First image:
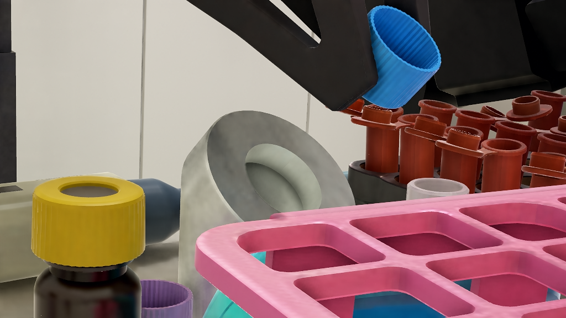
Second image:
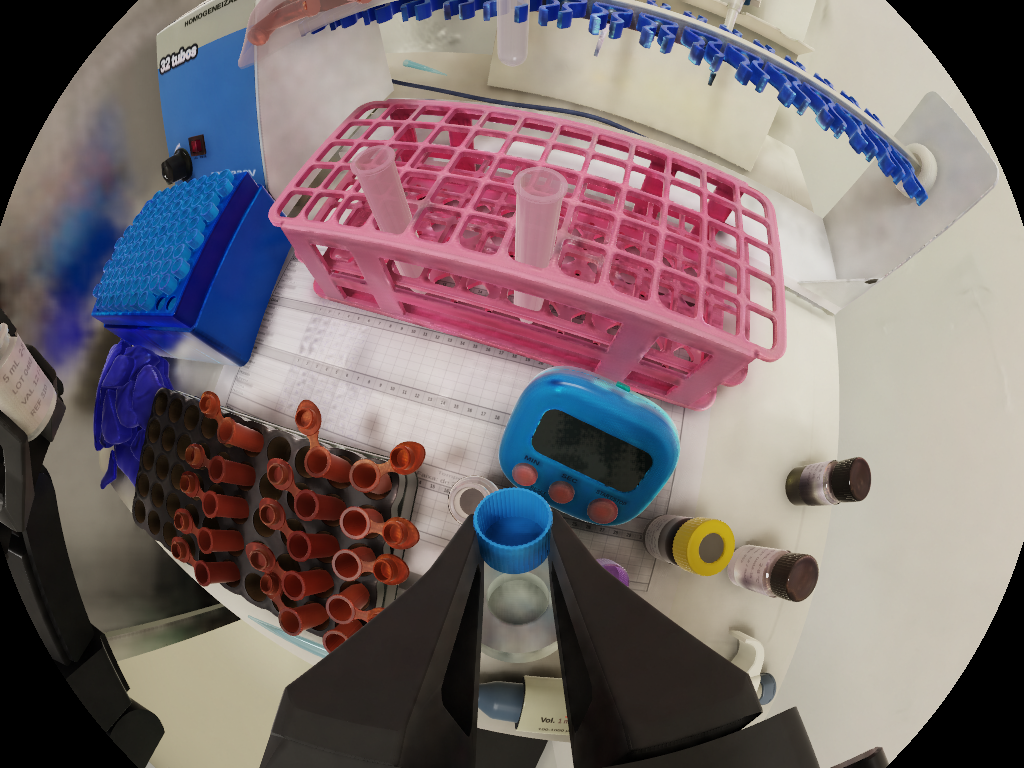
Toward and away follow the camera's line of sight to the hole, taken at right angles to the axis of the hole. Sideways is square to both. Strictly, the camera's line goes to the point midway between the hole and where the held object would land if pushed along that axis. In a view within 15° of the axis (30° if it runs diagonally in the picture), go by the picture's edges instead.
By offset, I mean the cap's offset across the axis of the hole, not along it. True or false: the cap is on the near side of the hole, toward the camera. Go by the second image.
True
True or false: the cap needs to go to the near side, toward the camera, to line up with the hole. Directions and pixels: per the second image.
False
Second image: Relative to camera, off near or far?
Near
